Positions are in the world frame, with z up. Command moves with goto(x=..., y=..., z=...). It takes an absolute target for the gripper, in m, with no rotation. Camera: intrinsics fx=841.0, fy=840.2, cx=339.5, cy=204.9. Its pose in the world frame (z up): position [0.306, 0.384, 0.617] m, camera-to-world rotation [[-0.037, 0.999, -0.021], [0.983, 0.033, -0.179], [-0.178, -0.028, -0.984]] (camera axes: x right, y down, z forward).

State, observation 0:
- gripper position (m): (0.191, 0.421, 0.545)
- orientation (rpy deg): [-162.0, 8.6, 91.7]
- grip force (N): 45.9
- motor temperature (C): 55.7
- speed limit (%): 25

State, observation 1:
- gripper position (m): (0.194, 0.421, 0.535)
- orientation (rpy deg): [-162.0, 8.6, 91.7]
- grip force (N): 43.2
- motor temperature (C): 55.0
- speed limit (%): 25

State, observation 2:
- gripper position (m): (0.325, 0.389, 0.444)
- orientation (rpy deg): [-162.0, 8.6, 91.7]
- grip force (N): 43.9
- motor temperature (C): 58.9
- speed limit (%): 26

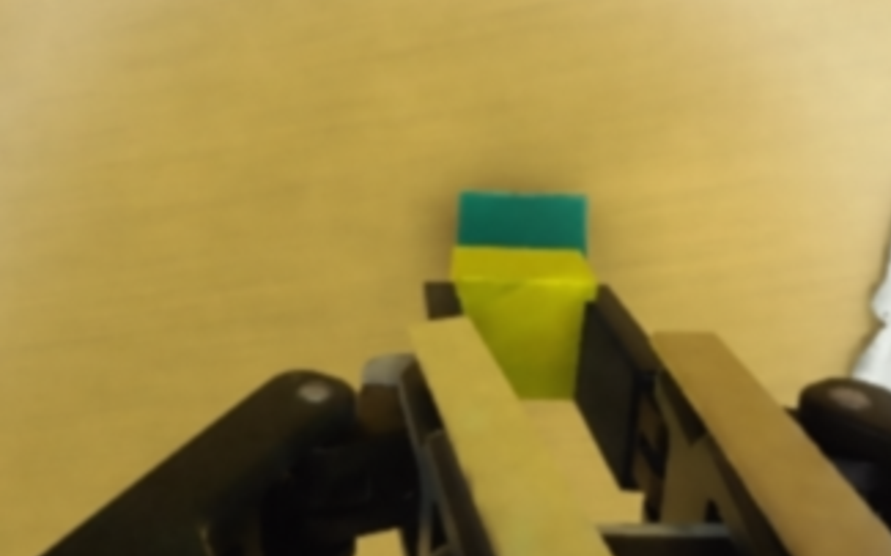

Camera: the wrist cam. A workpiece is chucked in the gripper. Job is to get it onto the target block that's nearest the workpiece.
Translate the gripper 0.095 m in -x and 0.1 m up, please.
goto(x=0.230, y=0.389, z=0.544)

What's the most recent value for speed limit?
26%

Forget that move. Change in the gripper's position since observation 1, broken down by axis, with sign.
(0.131, -0.032, -0.091)
